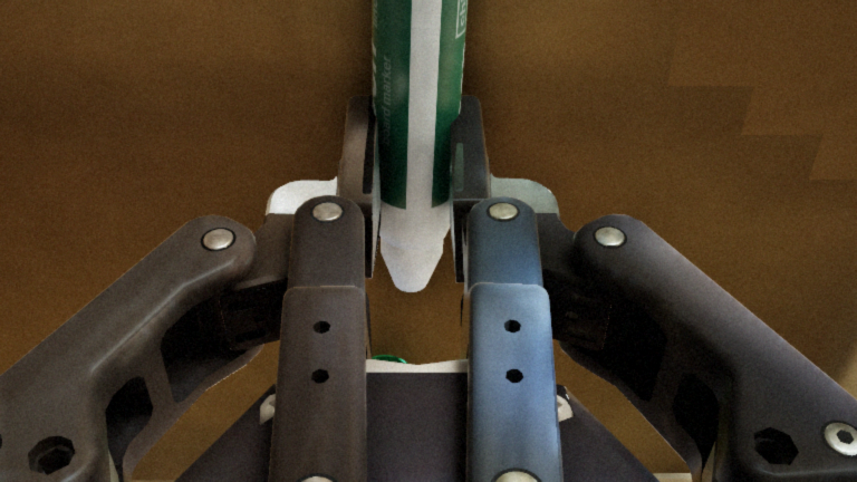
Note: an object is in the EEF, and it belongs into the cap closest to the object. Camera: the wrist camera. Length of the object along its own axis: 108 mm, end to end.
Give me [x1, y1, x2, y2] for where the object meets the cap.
[220, 110, 590, 480]
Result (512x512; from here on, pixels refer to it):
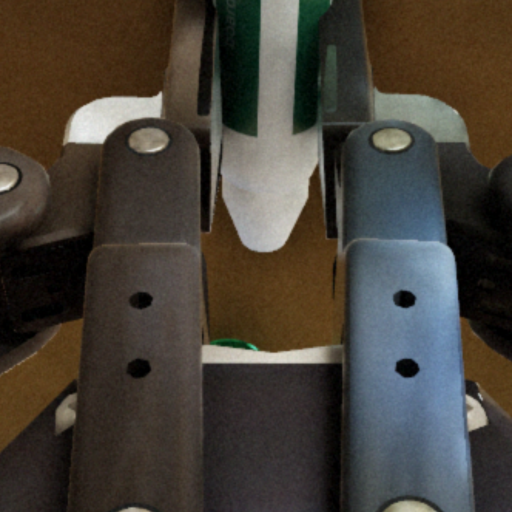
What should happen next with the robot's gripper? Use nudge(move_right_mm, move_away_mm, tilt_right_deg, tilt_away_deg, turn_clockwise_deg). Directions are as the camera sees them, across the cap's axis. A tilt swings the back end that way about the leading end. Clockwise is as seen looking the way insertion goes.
nudge(-6.4, 2.5, -1, 1, 0)
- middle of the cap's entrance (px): x=227, y=368
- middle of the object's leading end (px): x=263, y=236
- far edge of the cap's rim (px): x=227, y=340
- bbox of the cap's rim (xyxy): [188, 340, 265, 397]
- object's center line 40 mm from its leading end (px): x=270, y=40
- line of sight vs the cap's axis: 43 deg
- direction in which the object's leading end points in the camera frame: [-0.04, 0.77, 0.64]
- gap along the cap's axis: 36.0 mm
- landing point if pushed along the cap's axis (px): x=260, y=378
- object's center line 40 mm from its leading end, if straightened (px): x=267, y=37
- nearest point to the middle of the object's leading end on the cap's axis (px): x=226, y=226
